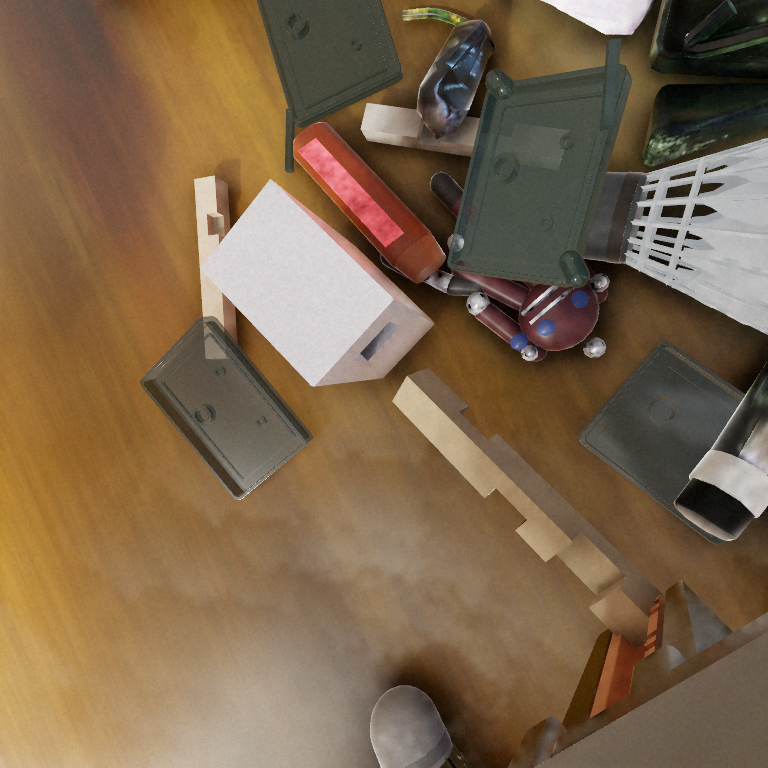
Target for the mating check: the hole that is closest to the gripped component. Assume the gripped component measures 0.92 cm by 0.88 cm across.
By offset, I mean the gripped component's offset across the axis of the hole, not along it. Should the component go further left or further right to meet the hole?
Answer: right
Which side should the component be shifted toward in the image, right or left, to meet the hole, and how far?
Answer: Right, 1.7 mm
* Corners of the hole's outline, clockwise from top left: (389, 321), (400, 325), (367, 361), (353, 360)
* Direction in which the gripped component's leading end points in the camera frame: [-0.65, -0.67, 0.36]
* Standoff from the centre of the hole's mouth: 15.1 mm
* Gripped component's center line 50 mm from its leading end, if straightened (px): (556, 531)
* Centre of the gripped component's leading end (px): (410, 384)
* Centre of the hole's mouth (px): (377, 342)
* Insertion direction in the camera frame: [-0.69, -0.71, 0.15]
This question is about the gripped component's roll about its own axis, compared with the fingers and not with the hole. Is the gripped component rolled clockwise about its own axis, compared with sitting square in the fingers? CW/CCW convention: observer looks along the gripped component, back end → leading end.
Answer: No
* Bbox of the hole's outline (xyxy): [353, 321, 400, 361]
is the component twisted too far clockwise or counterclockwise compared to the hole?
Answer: counterclockwise
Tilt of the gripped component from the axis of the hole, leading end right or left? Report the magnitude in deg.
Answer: 0°
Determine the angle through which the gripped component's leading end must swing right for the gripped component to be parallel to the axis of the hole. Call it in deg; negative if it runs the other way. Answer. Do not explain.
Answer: 0
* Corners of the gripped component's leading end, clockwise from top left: (406, 375), (428, 367), (413, 392), (392, 401)
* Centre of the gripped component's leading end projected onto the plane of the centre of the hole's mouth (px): (369, 343)
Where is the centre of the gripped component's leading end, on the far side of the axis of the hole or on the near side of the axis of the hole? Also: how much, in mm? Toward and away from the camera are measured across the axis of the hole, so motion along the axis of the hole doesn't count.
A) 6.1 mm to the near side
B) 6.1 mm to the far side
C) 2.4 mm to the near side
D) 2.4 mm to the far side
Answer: A
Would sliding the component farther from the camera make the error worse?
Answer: No
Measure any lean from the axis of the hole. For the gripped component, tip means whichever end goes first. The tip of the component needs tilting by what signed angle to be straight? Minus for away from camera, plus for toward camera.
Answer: +13°
